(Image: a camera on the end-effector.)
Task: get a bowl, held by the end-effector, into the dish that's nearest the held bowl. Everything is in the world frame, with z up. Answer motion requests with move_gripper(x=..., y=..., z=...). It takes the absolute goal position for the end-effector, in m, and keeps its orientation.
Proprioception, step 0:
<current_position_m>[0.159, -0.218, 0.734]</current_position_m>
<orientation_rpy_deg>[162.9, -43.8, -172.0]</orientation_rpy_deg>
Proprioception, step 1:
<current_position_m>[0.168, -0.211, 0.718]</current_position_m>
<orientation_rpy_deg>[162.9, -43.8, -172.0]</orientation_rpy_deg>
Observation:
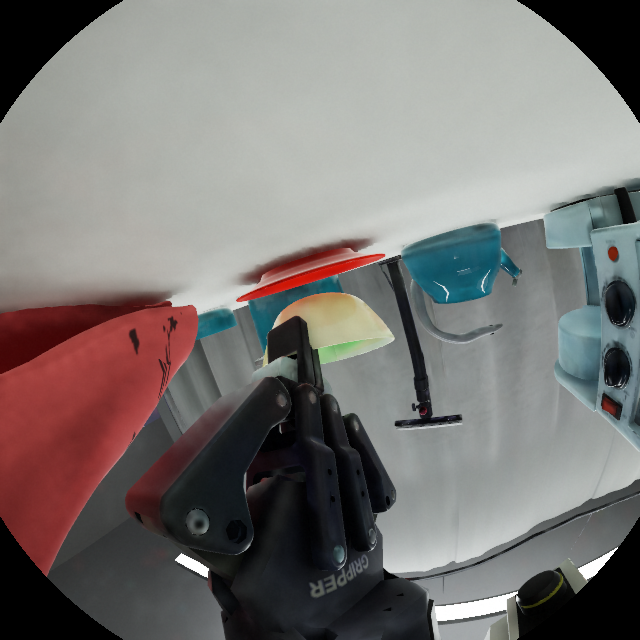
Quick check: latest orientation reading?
[162.9, -43.8, -172.0]
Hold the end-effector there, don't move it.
move_gripper(x=0.168, y=-0.211, z=0.718)
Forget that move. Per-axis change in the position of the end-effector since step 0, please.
[0.009, 0.007, -0.016]
